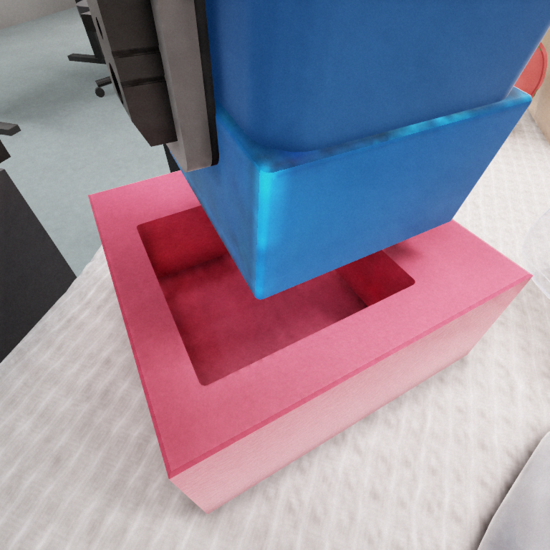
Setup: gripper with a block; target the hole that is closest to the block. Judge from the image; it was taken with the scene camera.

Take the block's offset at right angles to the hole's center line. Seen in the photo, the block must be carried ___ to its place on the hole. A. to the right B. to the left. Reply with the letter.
B

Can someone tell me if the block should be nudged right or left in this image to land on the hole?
It should be nudged left.

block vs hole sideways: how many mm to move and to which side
12 mm, left

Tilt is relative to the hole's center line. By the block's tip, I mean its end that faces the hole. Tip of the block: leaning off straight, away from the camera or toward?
Away

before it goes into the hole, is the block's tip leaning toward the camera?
no

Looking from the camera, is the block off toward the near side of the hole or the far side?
Far side

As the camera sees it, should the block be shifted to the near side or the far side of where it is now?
the near side

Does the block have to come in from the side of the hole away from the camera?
Yes

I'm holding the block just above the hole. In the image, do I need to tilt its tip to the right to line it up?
Yes

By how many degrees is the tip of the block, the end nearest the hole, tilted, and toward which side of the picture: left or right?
5° to the left
